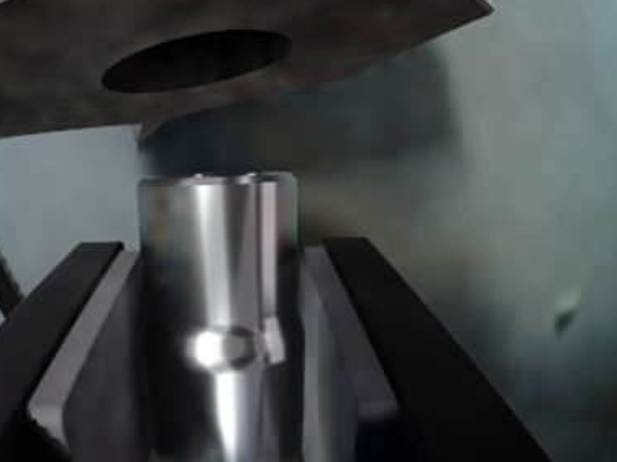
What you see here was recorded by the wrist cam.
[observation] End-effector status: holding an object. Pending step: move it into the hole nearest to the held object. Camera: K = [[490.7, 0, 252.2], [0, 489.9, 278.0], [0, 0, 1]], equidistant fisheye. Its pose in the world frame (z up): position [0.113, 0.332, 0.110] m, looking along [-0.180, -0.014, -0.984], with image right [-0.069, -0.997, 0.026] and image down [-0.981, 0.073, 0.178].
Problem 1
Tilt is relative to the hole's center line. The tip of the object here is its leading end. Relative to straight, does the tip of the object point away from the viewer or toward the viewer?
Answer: toward
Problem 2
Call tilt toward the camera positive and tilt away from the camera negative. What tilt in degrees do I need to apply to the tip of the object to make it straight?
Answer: -4°
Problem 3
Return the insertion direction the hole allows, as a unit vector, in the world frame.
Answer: [0.99, 0.13, 0.00]
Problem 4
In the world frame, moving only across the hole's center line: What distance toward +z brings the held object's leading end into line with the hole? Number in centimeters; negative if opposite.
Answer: 0.1
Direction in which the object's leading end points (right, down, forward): [-0.02, -0.97, -0.24]
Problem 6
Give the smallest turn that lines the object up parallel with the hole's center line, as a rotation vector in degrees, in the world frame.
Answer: [0, 4, 10]
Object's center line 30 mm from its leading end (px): (225, 394)
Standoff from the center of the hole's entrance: 1.4 cm
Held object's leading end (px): (216, 174)
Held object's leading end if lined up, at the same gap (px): (218, 173)
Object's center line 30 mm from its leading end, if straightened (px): (262, 396)
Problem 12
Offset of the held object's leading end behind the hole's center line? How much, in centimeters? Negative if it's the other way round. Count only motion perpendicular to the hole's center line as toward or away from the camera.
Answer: 0.1
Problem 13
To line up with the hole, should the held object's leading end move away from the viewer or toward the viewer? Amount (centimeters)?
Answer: Toward, 0.1 cm
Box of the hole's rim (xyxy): [101, 29, 292, 93]
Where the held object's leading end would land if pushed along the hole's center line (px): (194, 67)
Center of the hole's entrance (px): (197, 65)
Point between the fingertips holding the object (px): (224, 332)
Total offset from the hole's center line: 0.1 cm
